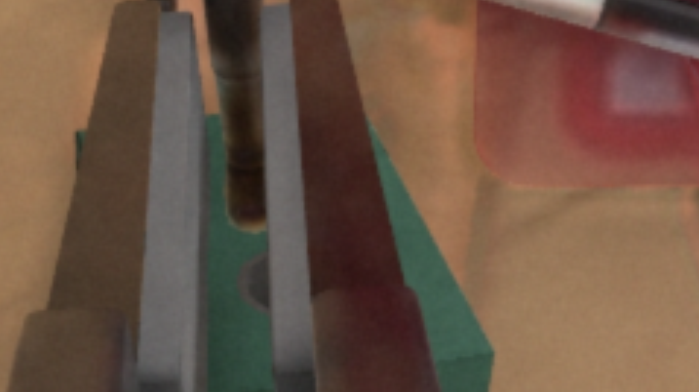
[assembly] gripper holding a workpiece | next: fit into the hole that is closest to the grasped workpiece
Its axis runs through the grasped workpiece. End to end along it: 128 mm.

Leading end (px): (255, 213)
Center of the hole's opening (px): (288, 282)
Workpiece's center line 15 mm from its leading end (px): (243, 96)
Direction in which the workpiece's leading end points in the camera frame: [0.08, 0.83, 0.55]
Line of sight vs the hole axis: 49°
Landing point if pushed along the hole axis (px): (251, 300)

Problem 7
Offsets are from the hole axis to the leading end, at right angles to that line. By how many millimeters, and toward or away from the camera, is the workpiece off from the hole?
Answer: 3 mm toward the camera.

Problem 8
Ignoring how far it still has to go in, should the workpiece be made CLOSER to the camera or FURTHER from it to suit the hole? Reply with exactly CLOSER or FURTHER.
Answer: FURTHER

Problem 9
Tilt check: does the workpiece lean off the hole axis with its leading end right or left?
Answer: Right

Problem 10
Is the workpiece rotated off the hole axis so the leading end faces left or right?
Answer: Right
